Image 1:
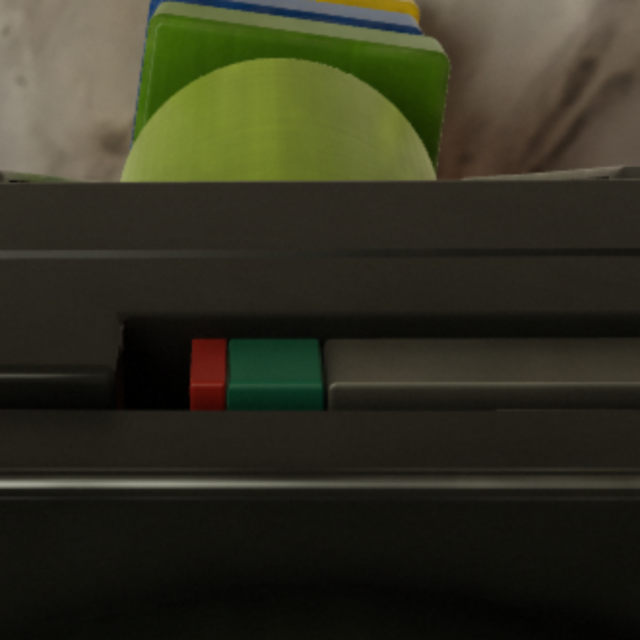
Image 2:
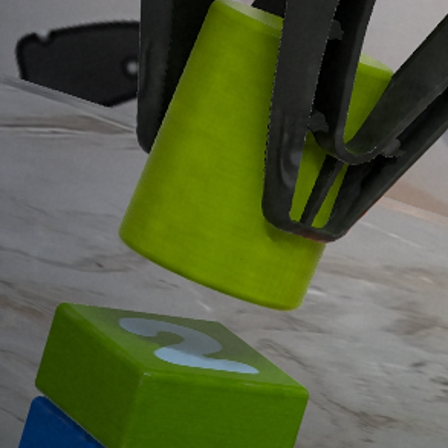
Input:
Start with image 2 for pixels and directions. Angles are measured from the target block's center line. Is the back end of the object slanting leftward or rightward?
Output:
It slants rightward.
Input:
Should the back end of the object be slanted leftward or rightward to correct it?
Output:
It should be slanted leftward.
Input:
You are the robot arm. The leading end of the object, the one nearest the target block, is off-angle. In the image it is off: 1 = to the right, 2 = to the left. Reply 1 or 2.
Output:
2
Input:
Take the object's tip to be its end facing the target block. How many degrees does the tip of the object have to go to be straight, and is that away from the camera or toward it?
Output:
6°, away from the camera
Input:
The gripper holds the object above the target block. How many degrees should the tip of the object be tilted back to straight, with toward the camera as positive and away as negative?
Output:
-6°
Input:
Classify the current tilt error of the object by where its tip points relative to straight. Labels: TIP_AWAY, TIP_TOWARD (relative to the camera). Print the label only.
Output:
TIP_TOWARD
